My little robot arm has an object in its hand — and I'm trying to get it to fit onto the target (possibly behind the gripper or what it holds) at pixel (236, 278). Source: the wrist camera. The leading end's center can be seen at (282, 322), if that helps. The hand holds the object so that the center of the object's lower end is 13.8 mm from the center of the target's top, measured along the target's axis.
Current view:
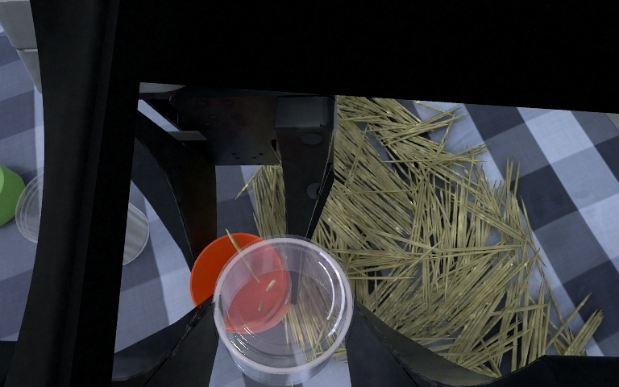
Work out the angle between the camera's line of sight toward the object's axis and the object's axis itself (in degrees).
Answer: 16.7°

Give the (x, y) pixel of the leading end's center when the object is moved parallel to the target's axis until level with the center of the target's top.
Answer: (286, 325)

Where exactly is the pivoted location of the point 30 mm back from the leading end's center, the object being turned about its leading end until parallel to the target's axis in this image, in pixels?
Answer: (270, 315)

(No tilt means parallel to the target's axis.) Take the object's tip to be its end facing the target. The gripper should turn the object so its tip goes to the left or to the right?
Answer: So the tip goes to the right.

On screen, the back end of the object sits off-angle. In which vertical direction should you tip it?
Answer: Down

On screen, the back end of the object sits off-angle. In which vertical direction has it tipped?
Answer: Up

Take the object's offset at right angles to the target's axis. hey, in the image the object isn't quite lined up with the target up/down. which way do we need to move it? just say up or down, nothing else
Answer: up

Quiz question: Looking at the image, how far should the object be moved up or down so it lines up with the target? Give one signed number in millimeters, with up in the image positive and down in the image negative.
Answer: +20.8 mm

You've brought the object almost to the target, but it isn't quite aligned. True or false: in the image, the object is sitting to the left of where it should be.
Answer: False

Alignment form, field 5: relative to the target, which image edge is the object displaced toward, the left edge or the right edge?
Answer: Right edge
